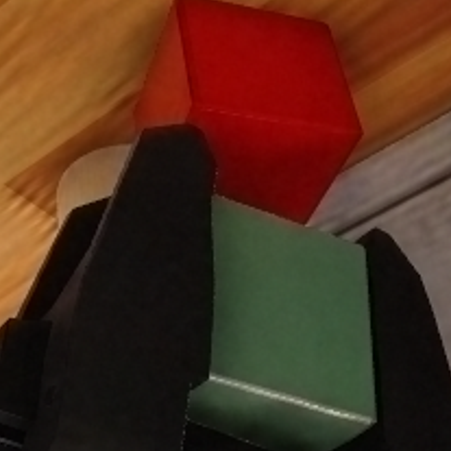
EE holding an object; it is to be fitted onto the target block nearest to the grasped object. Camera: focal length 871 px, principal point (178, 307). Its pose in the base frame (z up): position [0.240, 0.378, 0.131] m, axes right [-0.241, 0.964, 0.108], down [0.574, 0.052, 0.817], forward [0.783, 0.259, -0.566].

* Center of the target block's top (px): (250, 183)
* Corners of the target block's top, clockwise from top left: (195, 105), (367, 134), (295, 246), (143, 228)
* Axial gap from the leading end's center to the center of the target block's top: 22.6 mm
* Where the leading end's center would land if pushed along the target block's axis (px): (210, 160)

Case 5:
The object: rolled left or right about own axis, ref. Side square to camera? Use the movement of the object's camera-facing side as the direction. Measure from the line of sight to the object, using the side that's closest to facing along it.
Right

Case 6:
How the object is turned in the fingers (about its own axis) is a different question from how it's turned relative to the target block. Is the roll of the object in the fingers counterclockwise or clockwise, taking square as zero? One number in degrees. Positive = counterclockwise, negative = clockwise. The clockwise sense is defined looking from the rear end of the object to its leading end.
+10

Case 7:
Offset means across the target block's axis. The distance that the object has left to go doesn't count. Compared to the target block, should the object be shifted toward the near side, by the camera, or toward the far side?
Toward the far side, 7.7 mm.

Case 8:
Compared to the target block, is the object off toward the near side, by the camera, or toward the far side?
Toward the near side, 7.7 mm.

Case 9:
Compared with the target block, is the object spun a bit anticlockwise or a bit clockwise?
clockwise

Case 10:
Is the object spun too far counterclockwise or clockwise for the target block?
Clockwise

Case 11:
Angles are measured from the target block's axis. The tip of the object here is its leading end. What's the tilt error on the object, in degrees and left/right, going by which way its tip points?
10° right

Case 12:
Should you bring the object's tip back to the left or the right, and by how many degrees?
The left, 10°

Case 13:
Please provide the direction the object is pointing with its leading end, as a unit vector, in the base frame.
[-0.06, 0.17, -0.98]

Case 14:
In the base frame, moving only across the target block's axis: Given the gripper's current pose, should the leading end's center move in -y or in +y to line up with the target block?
+y

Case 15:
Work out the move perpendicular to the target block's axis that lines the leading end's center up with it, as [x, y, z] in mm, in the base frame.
[4.5, 8.5, 0.0]

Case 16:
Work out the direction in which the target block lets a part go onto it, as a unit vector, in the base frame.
[0.00, 0.00, -1.00]

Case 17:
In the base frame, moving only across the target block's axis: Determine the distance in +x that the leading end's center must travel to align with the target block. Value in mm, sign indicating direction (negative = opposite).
+4.5
